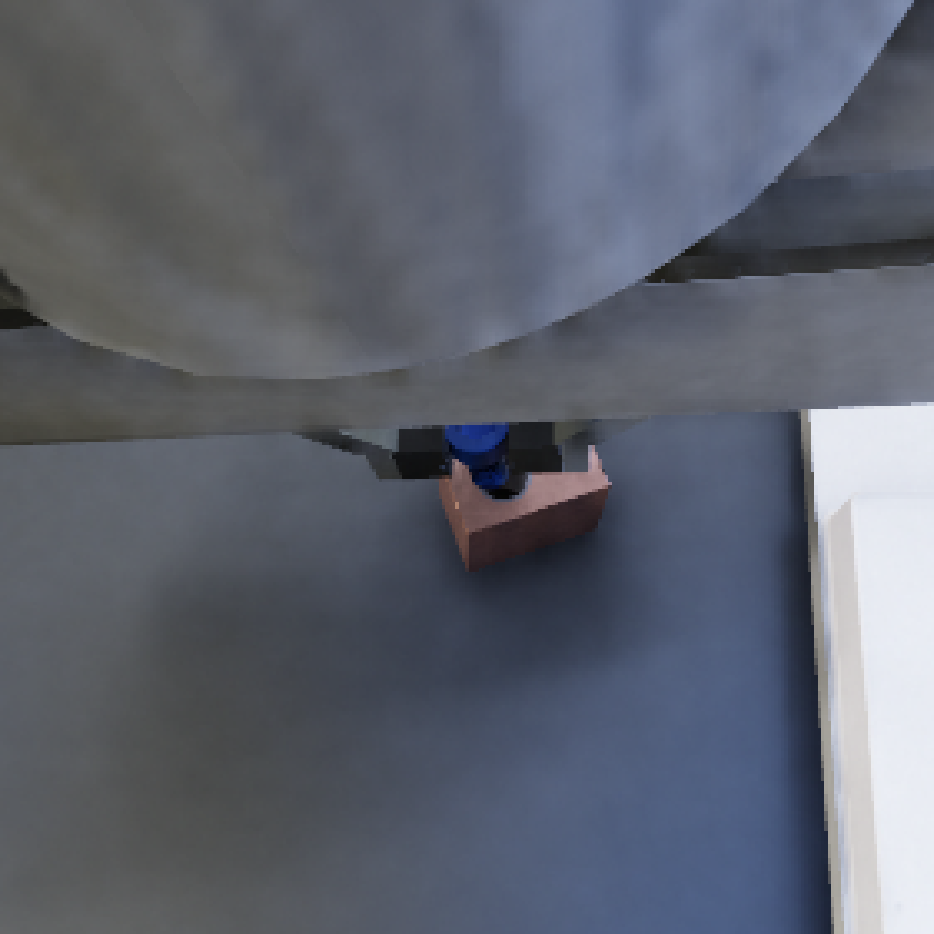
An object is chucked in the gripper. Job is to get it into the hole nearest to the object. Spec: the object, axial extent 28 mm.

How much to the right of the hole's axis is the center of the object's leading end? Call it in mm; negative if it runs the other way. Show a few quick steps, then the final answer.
Lower end at [490, 472], hole at [504, 477]
Gap along the axis ≈ 2.3 mm
Pushed straight in, it lands at [490, 476]
Its miss has a component of 13.8 px to the left
Scale that way ≈ 4.73 px/mm
Offset = 13.8 / 4.73 = 2.9 mm
=> -2.9
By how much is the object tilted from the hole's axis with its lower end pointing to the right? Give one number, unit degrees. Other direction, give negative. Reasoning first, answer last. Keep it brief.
Lower end at [490, 472]
20 mm back along its center line: [482, 436]
If it were straight, that would be at [491, 428]
The difference has a component of 8.9 px to the left
At about 5.26 px/mm, that's 8.9 / 5.26 = 1.7 mm
Its tail end leans asin(1.7 / 20) = 5° that way, so its lower end points to the right
=> 5
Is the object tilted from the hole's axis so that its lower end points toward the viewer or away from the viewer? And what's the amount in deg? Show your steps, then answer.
If it were straight, the object would be seen about 24° from end-on
It's seen about 20° from end-on
Its tail end leans 24 - 20 = 4° toward the viewer, so its lower end points away from the viewer
=> away, 4°
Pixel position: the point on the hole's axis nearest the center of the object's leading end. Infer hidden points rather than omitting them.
[504, 472]
